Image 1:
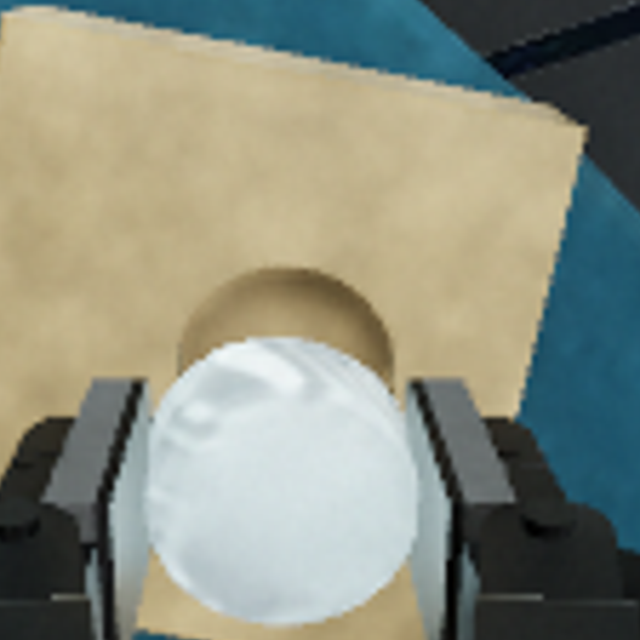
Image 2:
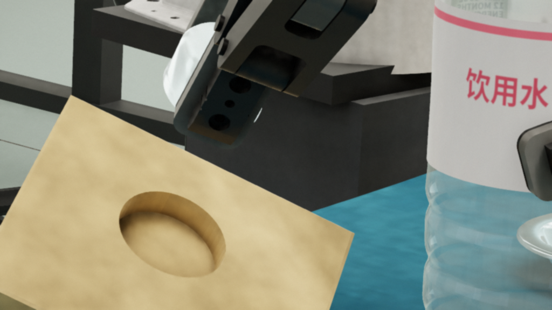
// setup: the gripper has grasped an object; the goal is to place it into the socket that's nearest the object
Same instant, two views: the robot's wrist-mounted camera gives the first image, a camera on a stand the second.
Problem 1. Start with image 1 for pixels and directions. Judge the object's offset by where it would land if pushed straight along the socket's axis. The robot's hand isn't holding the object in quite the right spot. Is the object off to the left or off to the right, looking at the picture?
It's off to the left.
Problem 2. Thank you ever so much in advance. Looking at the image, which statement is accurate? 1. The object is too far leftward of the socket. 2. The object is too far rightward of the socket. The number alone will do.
1
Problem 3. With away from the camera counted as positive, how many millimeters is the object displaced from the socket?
-10.4 mm
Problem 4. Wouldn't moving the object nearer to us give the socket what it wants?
No
